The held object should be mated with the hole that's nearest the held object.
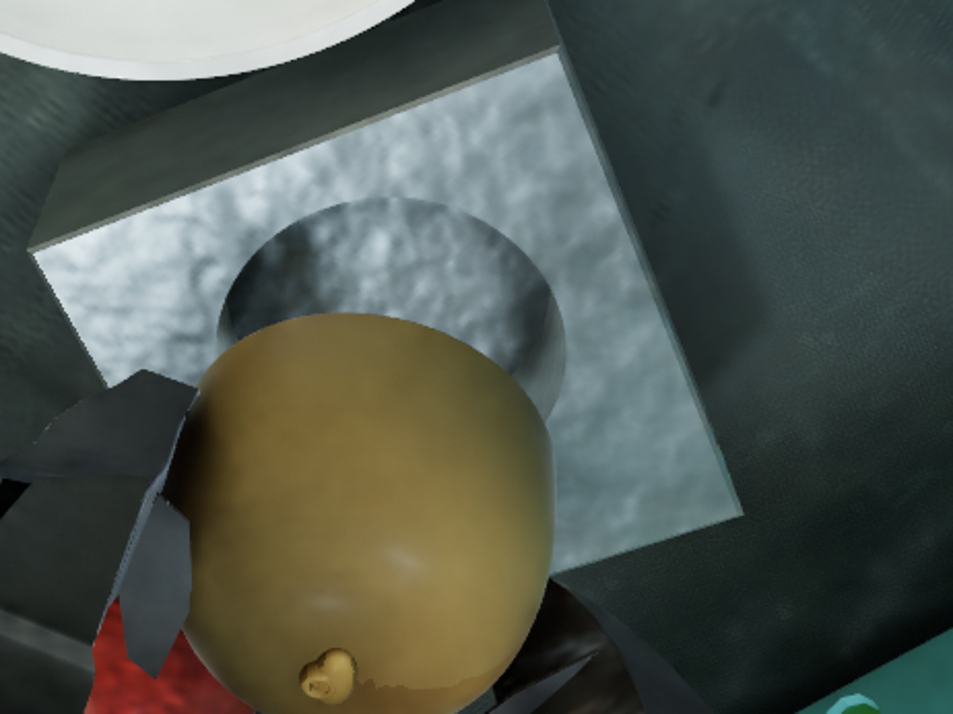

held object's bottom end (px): (362, 454)
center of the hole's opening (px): (387, 357)
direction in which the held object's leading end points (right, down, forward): [0.13, -0.56, 0.82]
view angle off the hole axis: 32 deg
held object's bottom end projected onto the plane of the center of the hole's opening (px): (361, 298)
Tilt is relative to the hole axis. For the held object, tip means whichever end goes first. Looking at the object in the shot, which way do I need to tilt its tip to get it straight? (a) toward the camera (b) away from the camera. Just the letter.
b
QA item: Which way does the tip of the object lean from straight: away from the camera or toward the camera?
The tip leans 10° toward the camera.
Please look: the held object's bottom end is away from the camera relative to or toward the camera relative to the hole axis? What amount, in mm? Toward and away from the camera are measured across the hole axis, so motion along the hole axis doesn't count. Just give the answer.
toward, 10.0 mm
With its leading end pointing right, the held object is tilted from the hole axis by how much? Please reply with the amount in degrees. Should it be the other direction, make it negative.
6
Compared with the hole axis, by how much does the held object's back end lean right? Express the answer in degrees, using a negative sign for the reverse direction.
-6
